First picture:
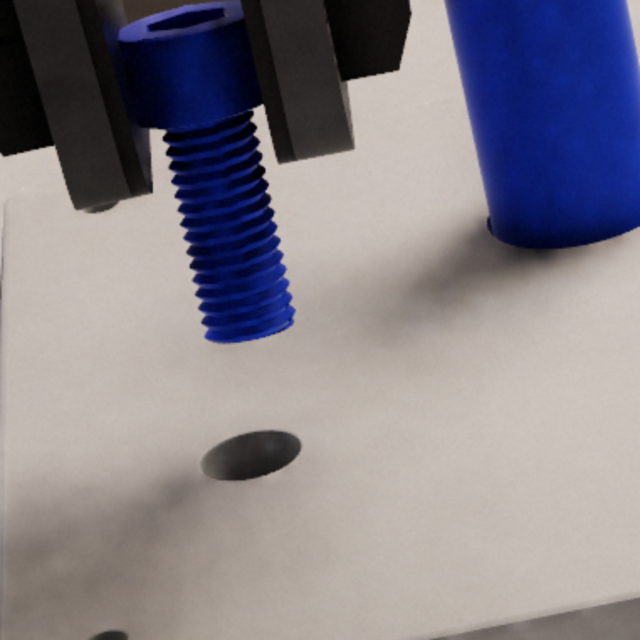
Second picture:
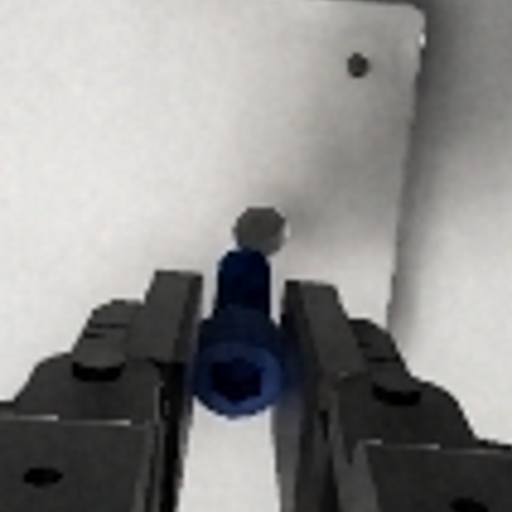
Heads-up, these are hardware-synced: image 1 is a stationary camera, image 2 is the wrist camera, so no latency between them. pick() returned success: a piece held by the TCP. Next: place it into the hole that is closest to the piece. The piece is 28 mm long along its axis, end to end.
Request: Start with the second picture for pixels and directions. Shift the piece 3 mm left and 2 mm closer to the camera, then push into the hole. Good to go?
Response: Not yet. That move goes the wrong way. Tilt the piece's rear end 10.8° closer to the camera, pivoting on its leading end. Shift the piece 3 mm right and 2 mm closer to the camera. Then push it straight in.
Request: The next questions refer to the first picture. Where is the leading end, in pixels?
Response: (251, 330)
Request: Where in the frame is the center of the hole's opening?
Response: (250, 454)
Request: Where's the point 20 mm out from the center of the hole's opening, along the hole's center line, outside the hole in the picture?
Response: (201, 251)
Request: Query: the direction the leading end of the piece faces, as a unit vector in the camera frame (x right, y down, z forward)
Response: [0.21, 0.94, 0.27]
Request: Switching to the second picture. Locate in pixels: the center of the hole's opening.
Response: (260, 231)
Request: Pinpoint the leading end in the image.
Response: (244, 268)
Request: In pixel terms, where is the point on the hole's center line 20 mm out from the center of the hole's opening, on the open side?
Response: (261, 275)
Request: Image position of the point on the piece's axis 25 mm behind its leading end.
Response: (237, 366)
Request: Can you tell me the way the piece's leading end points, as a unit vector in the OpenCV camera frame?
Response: [0.02, -0.42, 0.91]
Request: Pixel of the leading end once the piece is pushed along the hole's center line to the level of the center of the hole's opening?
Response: (245, 245)
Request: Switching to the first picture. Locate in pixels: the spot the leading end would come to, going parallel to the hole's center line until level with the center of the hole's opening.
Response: (276, 435)
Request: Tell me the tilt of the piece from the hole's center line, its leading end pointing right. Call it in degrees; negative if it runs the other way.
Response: -1.3
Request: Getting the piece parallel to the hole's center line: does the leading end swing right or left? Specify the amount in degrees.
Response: right, 1.3°
